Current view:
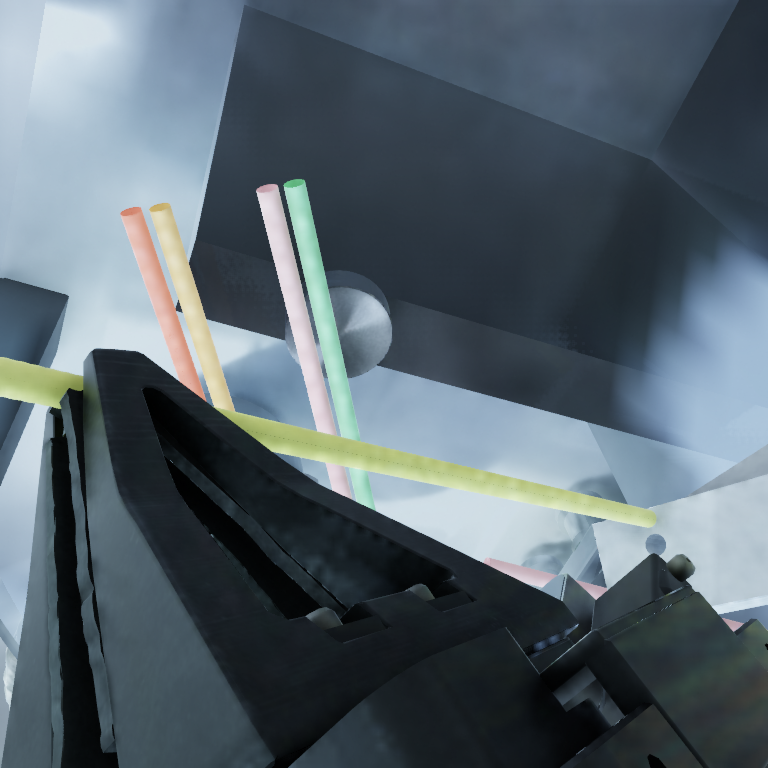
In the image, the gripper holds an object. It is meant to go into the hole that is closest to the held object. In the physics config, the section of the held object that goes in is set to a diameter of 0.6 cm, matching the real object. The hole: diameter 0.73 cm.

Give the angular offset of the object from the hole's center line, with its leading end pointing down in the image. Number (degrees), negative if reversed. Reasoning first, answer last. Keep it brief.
Leading end at (648, 518)
50 mm back along its center line: (570, 501)
If it were straight, that would be at (571, 504)
The difference has a component of 2.8 px up in the image
At about 3.49 px/mm, that's 2.8 / 3.49 = 0.8 mm
Its back end leans asin(0.8 / 50) = 1° that way, so its leading end points down in the image
=> 1
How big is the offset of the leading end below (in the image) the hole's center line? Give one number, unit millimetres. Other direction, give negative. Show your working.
Leading end at (648, 518), hole at (655, 544)
Gap along the axis ≈ 4.4 mm
Pushed straight in, it lands at (653, 519)
Its miss has a component of 24.7 px up in the image
Scale that way ≈ 3.03 px/mm
Offset = 24.7 / 3.03 = 8.2 mm
=> -8.2
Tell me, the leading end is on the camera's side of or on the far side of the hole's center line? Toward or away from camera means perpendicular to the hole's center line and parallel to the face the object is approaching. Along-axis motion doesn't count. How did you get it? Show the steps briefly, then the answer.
Leading end at (648, 518), hole at (655, 544)
Gap along the axis ≈ 4.4 mm
Pushed straight in, it lands at (653, 519)
Its miss has a component of 4.7 px away from the camera
Scale that way ≈ 2.88 px/mm
Offset = 4.7 / 2.88 = 1.6 mm
=> Far side
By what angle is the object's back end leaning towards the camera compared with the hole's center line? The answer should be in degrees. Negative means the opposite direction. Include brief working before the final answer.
If it were straight, the object would be seen about 25° from end-on
It's seen about 26° from end-on
Its back end leans 26 - 25 = 1° away from the camera, so its leading end points towards the camera
=> -1
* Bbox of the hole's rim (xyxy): [645, 533, 666, 556]
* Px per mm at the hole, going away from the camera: 2.9
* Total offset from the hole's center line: 8.3 mm
